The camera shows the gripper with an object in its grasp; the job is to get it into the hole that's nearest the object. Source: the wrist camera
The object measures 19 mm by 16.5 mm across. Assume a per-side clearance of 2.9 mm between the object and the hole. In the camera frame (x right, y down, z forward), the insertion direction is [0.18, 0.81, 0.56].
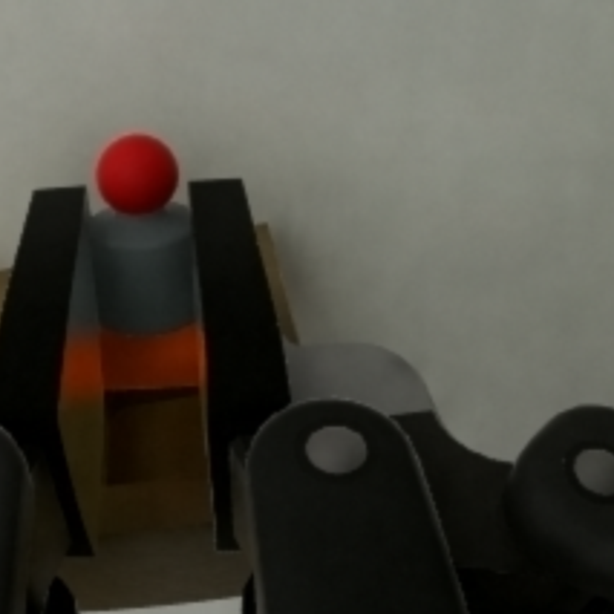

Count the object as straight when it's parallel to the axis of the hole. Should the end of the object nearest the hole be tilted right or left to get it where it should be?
right
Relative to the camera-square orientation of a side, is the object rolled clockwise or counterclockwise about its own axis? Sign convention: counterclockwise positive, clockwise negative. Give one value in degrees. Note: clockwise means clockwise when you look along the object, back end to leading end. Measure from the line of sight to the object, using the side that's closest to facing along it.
-4
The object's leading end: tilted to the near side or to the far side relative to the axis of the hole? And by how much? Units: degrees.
5 degrees to the near side
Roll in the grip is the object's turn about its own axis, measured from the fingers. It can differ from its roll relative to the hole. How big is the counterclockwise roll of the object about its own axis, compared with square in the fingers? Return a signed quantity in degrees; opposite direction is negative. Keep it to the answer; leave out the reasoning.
-1
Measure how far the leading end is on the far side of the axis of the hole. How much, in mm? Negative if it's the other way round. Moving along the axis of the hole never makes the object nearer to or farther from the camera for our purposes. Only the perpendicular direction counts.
5
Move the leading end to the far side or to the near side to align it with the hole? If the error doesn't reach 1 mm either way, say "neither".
near side
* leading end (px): (153,353)
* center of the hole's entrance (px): (163,405)
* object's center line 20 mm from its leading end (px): (140,220)
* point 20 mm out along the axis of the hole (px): (129,292)
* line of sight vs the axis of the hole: 44 degrees
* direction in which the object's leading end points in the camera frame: [0.06, 0.88, 0.47]
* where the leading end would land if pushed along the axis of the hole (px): (160,379)
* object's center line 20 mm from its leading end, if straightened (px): (118,232)
